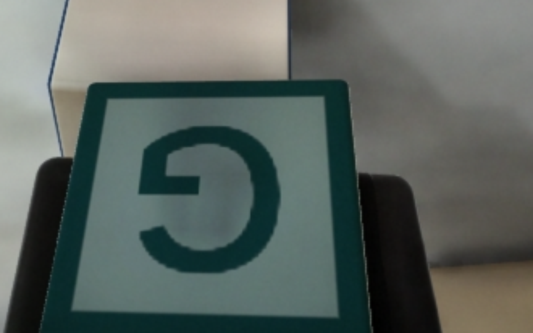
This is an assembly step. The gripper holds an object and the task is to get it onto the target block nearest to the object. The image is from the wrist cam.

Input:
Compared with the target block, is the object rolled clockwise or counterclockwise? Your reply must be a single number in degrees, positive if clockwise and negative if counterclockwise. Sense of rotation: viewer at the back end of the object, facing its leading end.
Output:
-9

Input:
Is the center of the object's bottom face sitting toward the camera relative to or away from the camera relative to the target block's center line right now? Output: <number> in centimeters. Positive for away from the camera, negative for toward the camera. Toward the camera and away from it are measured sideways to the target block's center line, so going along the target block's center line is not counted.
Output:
-0.59

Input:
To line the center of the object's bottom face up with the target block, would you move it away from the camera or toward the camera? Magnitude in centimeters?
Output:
away, 0.59 cm

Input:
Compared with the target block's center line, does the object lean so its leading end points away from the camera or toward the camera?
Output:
away

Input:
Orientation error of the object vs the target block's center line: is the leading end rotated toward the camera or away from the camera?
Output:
away

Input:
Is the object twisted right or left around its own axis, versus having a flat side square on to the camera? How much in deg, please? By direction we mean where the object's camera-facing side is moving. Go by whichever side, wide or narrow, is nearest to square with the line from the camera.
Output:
left, 6 degrees

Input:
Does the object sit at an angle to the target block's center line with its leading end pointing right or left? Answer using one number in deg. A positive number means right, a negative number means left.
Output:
0

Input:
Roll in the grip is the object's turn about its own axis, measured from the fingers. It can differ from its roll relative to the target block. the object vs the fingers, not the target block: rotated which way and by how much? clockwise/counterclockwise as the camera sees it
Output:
counterclockwise, 8°

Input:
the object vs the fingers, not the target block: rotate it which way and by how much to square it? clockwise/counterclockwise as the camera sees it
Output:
clockwise, 8°
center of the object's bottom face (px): (224, 150)
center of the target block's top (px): (166, 154)
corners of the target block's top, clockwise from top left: (43, 85), (294, 106), (265, 210), (65, 193)
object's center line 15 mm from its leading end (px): (220, 262)
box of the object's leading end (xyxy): [86, 75, 348, 209]
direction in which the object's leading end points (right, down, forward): [0.07, -0.73, 0.68]
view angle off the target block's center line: 63 degrees
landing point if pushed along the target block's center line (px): (225, 137)
